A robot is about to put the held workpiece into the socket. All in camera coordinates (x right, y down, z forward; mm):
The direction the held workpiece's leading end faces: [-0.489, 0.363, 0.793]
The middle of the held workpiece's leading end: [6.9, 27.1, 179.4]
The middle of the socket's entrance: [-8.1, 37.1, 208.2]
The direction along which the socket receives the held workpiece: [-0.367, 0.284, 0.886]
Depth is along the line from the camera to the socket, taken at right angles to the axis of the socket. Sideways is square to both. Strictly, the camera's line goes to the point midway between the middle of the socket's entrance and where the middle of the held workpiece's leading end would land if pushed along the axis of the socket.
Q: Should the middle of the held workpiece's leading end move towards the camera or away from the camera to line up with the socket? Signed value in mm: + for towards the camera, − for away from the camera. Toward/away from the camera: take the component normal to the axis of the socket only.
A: 2.9

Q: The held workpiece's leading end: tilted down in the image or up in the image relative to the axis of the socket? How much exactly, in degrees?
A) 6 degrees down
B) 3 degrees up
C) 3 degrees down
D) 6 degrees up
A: C

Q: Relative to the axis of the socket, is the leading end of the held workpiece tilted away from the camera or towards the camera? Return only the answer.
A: Towards
